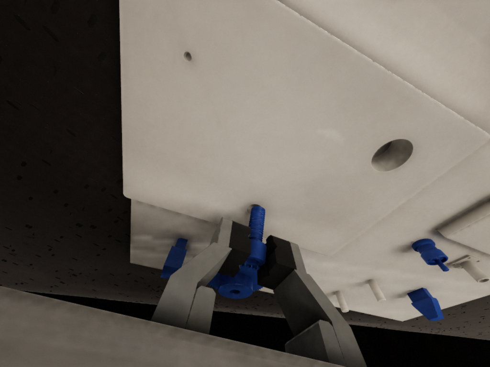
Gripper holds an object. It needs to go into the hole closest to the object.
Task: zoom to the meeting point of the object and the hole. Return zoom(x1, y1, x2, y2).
zoom(210, 180, 310, 280)
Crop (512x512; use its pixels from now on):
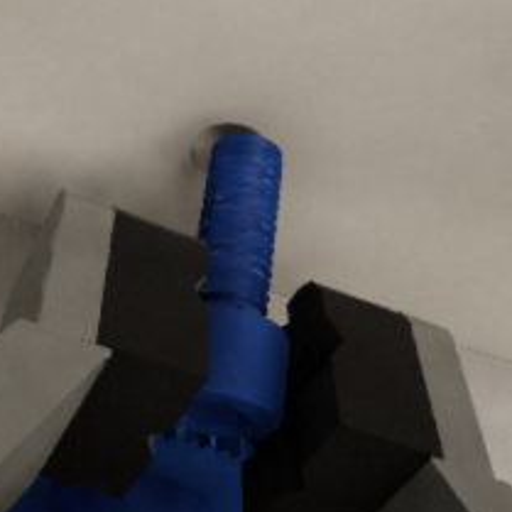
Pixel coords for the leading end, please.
(247, 154)
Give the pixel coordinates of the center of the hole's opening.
(228, 152)
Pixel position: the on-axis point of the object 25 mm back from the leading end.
(217, 378)
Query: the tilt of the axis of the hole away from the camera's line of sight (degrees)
45°
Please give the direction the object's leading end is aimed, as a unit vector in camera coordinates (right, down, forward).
[0.17, -0.74, 0.65]
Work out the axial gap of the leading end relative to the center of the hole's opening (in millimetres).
4 mm
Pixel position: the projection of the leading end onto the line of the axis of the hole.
(228, 175)
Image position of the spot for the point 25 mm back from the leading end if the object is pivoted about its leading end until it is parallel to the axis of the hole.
(257, 356)
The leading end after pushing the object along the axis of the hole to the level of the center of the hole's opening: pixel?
(246, 131)
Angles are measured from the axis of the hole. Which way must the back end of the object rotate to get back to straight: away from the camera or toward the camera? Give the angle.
Toward the camera, 11°
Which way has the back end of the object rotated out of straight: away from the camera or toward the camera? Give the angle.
Away from the camera, 11°
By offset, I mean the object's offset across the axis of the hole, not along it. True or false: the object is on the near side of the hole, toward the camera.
True
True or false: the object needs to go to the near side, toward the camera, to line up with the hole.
False
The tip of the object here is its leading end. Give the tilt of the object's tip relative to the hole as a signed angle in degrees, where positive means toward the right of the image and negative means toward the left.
+9°
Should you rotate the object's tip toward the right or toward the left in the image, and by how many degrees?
Toward the left, 9°
